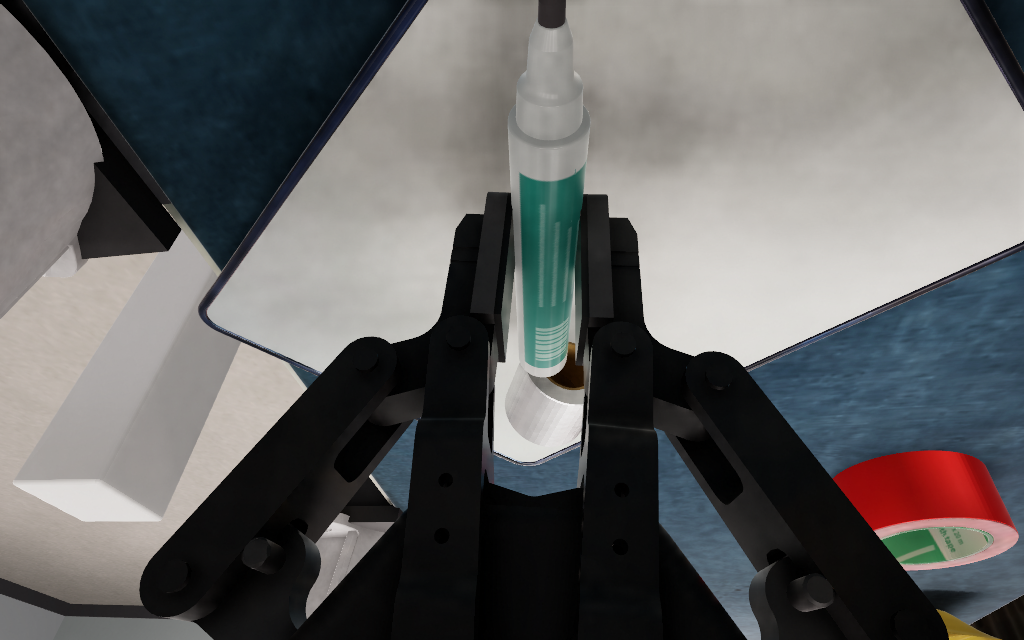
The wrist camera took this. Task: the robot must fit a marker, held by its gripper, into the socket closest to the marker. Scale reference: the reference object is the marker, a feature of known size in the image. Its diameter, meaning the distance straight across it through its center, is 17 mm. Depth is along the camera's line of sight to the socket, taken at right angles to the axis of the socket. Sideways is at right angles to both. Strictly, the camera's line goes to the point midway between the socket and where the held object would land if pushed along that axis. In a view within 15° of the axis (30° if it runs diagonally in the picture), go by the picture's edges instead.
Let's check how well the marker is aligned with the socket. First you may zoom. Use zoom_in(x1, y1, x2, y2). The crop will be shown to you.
zoom_in(440, 220, 650, 430)
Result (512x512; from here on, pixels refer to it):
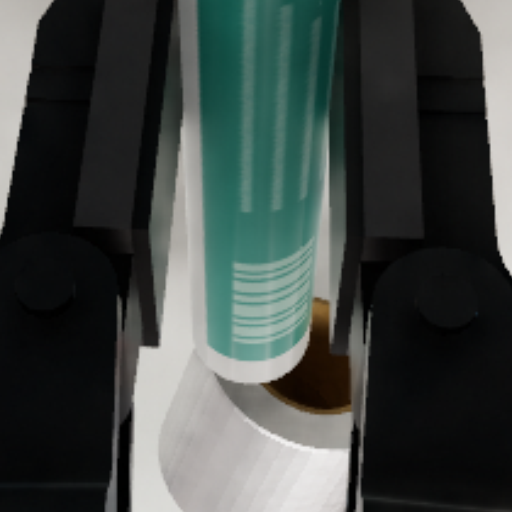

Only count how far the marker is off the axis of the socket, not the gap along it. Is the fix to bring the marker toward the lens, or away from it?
Away from the lens, 7 mm.

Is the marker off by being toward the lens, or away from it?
Toward the lens, 7 mm.

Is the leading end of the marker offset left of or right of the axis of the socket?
left

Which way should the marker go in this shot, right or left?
It should go right.

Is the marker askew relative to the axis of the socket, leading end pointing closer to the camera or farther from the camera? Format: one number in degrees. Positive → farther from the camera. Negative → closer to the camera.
13

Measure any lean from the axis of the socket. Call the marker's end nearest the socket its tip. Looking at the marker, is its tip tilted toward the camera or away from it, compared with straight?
away

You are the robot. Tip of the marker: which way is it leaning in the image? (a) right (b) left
a
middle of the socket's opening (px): (313, 353)
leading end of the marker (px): (250, 331)
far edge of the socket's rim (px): (334, 308)
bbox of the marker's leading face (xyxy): [192, 280, 309, 385]
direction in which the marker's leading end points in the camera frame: [0.03, 0.51, 0.86]
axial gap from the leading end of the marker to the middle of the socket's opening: 7 mm
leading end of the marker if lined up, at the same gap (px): (327, 326)
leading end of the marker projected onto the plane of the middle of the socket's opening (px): (238, 358)
